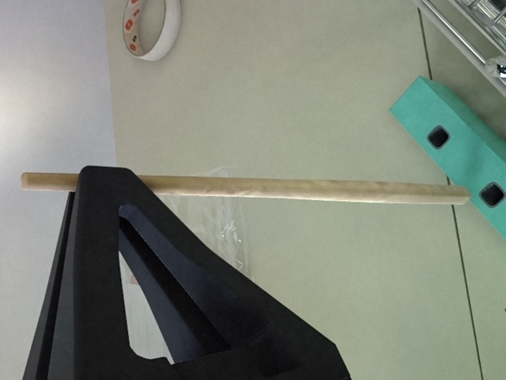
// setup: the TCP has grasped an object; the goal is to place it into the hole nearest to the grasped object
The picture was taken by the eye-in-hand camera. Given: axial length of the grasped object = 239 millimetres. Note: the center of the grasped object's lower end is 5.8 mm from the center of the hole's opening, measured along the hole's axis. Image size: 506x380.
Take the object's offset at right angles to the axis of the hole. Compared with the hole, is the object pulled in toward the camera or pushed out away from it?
Pushed out

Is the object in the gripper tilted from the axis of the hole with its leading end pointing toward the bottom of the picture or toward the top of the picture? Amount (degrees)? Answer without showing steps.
0°

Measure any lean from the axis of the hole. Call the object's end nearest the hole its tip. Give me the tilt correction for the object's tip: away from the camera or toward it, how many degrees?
Away from the camera, 2°

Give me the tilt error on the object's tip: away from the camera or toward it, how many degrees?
Toward the camera, 2°

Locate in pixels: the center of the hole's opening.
[492, 194]

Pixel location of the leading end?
[463, 195]

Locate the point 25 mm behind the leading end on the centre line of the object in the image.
[441, 194]

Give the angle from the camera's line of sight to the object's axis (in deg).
25

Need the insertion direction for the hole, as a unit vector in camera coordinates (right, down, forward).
[0.70, 0.02, 0.71]

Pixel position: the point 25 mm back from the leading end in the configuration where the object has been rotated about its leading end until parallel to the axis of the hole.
[443, 194]

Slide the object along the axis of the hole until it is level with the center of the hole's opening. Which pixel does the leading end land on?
[467, 195]
